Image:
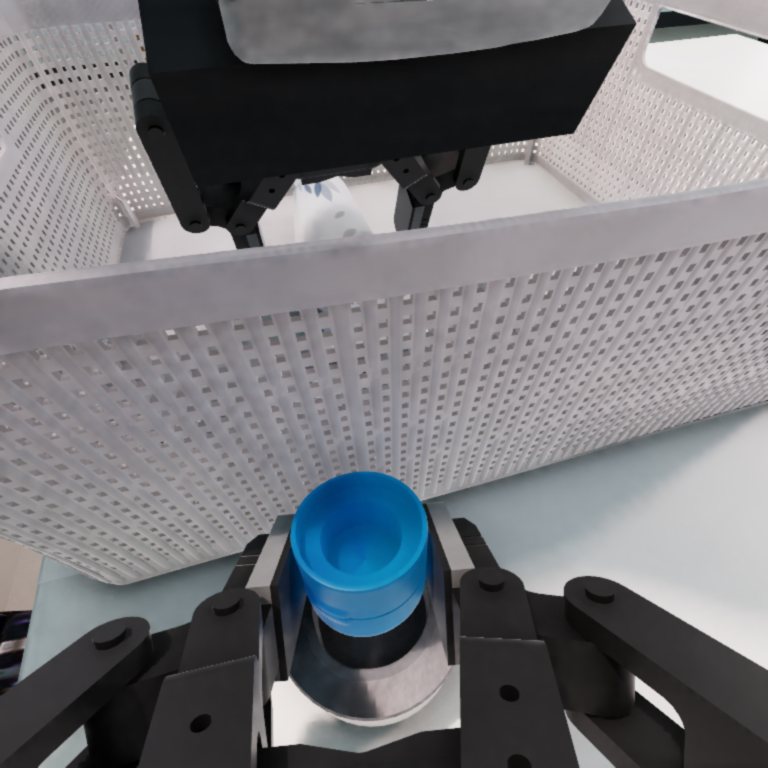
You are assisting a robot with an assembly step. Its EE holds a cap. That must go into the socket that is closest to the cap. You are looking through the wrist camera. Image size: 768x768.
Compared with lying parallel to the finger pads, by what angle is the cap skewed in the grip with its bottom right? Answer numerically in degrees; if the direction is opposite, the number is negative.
1

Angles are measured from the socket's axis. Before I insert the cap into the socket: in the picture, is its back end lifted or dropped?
Lifted

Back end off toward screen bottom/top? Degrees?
Toward screen top, 12°

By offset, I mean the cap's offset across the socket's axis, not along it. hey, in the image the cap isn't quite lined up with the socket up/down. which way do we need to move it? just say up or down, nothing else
down

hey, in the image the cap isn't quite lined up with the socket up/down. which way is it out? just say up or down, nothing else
up

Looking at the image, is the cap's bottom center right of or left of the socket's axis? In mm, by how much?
0 mm
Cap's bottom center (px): (367, 576)
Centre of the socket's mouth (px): (369, 599)
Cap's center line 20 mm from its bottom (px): (361, 534)
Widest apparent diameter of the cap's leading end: 119 px
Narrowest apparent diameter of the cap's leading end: 111 px
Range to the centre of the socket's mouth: 14.4 cm
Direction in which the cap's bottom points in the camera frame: [0.05, 0.79, 0.61]
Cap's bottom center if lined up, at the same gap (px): (368, 589)
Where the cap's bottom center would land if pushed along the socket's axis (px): (368, 587)
